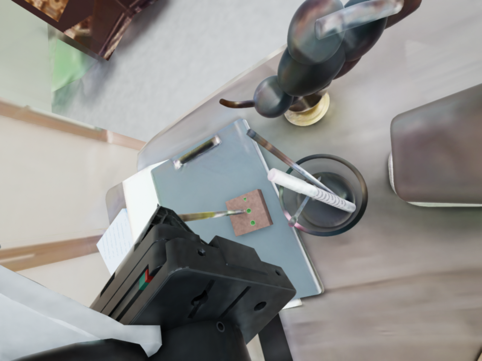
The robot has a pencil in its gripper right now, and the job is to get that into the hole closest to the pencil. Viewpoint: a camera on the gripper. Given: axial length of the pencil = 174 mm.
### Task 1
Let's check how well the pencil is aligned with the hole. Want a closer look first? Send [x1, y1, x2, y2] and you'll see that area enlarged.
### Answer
[190, 150, 290, 250]
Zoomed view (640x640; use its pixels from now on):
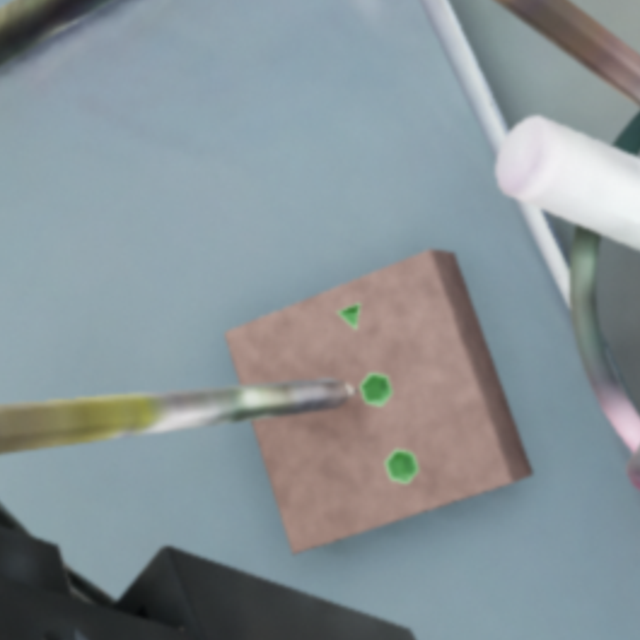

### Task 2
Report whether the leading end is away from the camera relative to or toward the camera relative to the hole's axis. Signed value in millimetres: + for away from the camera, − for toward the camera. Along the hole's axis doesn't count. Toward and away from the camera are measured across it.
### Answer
2

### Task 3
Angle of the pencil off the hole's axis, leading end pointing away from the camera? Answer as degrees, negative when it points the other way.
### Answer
0

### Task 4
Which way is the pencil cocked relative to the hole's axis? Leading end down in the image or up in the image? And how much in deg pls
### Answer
0 degrees
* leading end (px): (357, 390)
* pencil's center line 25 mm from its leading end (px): (315, 395)
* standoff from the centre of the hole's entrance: 8 mm
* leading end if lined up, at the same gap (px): (364, 391)
